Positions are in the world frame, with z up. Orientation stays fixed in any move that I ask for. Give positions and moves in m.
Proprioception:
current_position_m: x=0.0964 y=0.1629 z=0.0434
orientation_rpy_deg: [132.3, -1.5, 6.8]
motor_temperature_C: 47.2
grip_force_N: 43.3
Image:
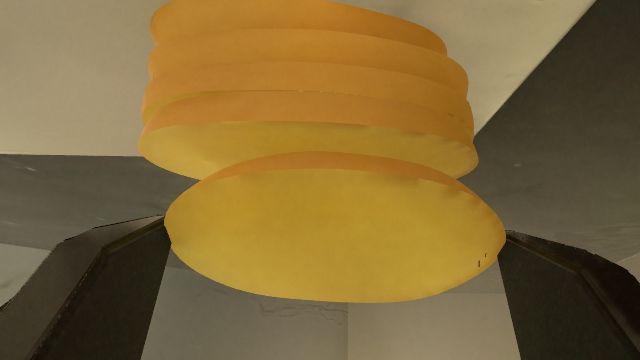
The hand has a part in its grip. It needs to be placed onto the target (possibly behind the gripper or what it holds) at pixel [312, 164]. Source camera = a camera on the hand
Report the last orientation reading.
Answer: [132.3, -1.5, 6.8]

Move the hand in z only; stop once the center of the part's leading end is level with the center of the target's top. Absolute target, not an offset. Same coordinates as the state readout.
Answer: x=0.0964 y=0.1629 z=0.0300

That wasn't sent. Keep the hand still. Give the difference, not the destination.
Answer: x=0.0000 y=0.0000 z=0.0000
